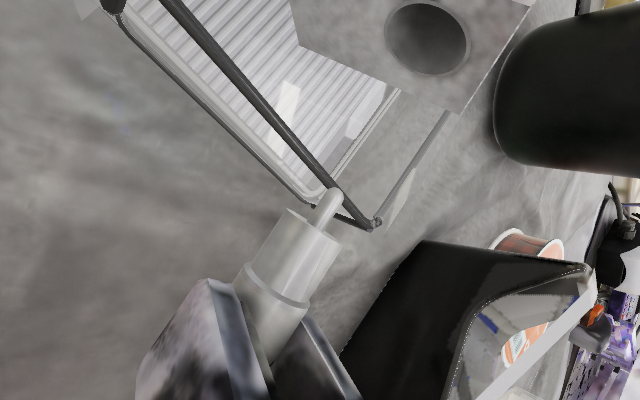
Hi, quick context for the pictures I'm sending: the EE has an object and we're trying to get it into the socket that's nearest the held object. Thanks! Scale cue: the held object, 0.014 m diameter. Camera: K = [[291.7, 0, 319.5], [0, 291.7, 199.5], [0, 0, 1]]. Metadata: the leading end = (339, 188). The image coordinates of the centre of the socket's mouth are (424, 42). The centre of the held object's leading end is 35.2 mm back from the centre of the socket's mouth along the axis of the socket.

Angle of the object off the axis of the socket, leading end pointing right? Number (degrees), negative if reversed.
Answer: 1.2
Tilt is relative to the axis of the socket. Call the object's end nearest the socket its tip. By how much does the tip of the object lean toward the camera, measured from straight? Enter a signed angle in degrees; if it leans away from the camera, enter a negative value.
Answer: 8.0°
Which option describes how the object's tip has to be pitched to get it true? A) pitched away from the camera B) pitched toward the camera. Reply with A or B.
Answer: A
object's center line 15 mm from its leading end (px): (294, 258)
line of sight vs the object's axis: 84.5 degrees
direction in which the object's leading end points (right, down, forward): [0.54, -0.84, 0.03]
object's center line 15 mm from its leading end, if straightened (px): (295, 260)
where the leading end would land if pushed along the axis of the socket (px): (427, 44)
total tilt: 8.0 degrees
